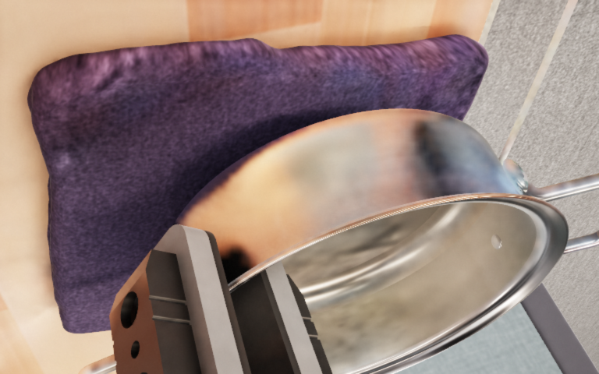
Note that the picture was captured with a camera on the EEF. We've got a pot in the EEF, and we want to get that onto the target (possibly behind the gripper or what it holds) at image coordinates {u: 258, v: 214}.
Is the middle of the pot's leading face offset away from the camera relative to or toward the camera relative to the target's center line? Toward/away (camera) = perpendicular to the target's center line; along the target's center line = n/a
toward

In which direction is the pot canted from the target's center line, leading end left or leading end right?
right

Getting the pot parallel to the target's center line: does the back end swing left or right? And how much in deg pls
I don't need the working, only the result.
right, 2°

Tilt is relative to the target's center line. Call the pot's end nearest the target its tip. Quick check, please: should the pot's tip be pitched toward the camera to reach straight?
No
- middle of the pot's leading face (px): x=326, y=215
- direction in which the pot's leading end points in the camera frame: [-0.31, -0.79, 0.52]
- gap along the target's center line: 11.5 mm
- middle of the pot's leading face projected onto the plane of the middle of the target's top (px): x=311, y=181
